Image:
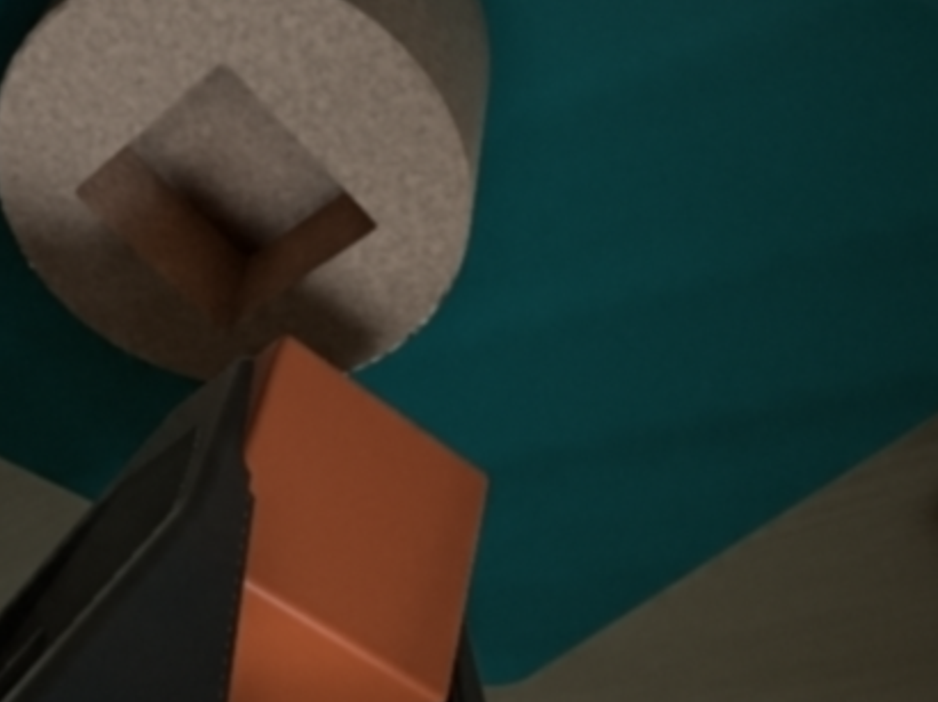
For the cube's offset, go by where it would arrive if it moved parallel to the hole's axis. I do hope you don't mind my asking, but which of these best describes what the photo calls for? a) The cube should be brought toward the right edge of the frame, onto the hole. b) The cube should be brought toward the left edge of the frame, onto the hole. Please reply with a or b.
b
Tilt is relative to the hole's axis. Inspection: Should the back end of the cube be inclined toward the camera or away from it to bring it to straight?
The back end should be inclined 6° toward the camera.
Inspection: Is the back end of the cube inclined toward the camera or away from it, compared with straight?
The back end is inclined 6° away from the camera.
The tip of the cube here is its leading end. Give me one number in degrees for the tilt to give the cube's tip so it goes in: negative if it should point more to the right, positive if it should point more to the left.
+3°
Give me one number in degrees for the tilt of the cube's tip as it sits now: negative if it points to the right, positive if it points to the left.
-3°
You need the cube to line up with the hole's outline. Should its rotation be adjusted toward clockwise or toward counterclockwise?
It should be adjusted toward clockwise.
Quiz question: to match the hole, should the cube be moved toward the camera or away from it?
Toward it
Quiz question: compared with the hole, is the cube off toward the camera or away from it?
Away from it
